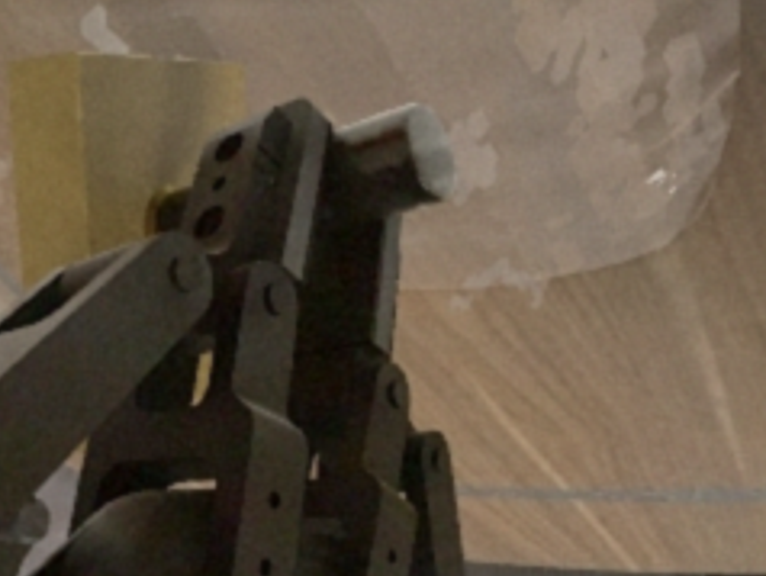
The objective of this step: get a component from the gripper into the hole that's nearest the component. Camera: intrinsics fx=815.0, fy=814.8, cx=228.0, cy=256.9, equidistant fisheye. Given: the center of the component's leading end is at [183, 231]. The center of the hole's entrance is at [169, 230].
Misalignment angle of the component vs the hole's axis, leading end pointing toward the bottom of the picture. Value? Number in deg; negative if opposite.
14
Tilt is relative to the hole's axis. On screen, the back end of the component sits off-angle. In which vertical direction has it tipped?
Up
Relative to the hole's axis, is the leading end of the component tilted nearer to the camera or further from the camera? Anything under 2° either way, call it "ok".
Further
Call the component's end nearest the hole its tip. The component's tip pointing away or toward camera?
away
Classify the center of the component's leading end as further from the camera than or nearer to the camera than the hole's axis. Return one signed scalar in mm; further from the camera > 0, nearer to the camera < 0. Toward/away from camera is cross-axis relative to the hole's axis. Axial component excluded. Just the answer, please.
-0.3
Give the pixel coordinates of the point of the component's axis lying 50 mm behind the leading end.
[378, 168]
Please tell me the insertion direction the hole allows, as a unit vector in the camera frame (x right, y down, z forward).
[-0.88, -0.04, 0.48]
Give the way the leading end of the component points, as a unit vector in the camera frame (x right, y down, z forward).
[-0.74, 0.21, 0.63]
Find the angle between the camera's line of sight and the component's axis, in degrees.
48°
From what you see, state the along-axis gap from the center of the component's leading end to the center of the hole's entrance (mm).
4.0 mm
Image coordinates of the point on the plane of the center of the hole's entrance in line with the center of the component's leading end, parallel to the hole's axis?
[168, 230]
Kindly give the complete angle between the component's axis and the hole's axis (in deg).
19°
